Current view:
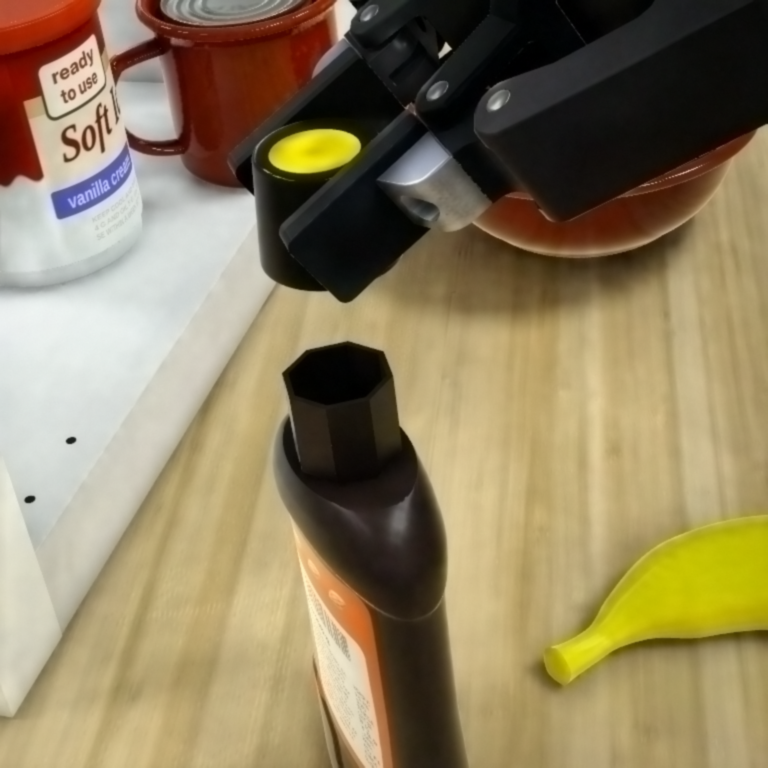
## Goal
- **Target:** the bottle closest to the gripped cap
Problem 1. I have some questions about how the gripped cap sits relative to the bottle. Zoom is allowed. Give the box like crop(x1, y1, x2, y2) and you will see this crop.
crop(230, 60, 690, 520)
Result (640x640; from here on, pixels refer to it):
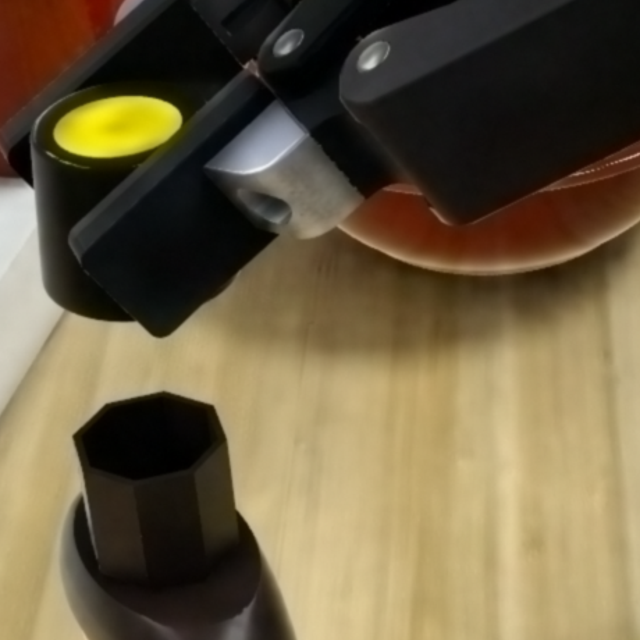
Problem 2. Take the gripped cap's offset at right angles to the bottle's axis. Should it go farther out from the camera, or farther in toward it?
Farther in toward the camera, 1 mm.
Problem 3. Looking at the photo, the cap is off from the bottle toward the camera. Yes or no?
No
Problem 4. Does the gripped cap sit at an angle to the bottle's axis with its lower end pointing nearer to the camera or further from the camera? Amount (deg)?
1° nearer
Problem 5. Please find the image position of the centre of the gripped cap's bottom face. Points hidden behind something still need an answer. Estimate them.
[142, 268]
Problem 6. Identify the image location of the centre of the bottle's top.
[149, 437]
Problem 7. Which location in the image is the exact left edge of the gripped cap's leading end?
[42, 282]
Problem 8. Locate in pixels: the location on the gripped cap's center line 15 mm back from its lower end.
[131, 184]
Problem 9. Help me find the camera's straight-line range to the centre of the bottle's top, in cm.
34.1 cm
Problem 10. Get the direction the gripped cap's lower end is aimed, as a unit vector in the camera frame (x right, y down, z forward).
[0.10, 0.80, 0.59]
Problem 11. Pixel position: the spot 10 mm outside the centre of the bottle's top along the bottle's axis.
[141, 388]
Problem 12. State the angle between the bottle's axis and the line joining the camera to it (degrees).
54
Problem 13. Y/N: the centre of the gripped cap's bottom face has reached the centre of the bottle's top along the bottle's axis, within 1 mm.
no
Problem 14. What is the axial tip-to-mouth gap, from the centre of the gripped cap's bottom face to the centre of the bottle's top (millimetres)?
32
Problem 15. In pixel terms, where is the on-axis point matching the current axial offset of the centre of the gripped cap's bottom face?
[124, 274]
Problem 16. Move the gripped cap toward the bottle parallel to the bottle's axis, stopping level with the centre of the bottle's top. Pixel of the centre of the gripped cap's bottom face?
[166, 430]
